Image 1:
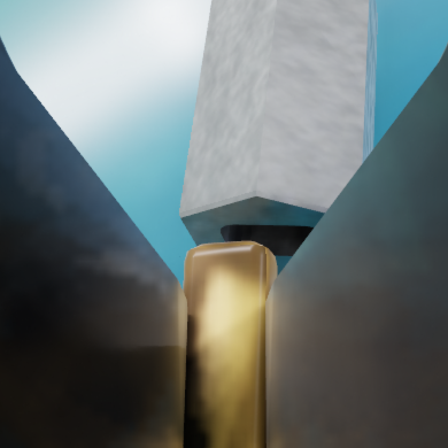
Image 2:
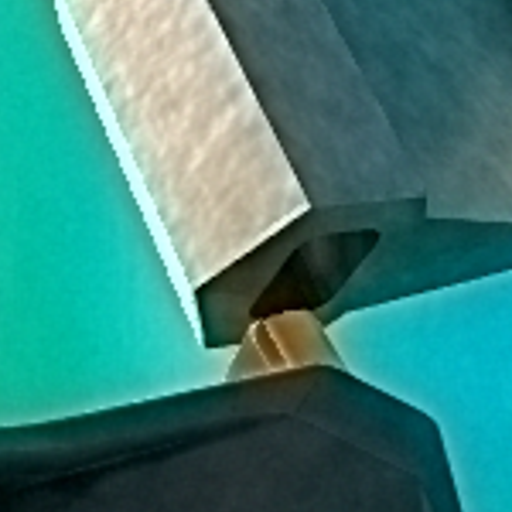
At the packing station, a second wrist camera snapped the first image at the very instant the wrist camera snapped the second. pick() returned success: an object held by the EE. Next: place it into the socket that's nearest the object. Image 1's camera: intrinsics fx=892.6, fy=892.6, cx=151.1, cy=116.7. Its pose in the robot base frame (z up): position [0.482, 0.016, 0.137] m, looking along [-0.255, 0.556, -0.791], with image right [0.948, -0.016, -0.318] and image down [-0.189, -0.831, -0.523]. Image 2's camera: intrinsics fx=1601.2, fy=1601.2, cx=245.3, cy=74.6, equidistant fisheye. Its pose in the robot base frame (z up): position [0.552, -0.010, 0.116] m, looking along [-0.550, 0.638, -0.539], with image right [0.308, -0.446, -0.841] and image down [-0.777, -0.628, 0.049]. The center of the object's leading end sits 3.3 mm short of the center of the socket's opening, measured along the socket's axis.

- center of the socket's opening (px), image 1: (275, 241)
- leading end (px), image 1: (231, 248)
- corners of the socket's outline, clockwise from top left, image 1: (215, 224), (323, 226), (332, 257), (231, 254)
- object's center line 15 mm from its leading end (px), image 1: (227, 380)
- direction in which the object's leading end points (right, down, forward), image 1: [0.07, -0.88, 0.46]
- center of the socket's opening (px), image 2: (313, 275)
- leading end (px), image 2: (261, 340)
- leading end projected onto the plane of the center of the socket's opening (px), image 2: (246, 307)
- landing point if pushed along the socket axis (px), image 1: (234, 222)

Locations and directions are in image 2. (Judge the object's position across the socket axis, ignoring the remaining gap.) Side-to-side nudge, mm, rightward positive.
6.4 mm

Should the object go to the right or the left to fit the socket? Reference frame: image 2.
It should go to the right.

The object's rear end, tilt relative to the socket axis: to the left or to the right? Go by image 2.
right

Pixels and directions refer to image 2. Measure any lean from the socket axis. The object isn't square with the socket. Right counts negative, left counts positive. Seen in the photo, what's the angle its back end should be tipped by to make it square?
5.6°

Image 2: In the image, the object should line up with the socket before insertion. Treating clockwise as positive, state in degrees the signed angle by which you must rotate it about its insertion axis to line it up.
+5.4°

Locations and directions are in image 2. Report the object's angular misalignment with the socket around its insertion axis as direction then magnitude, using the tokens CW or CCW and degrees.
CCW 5.4
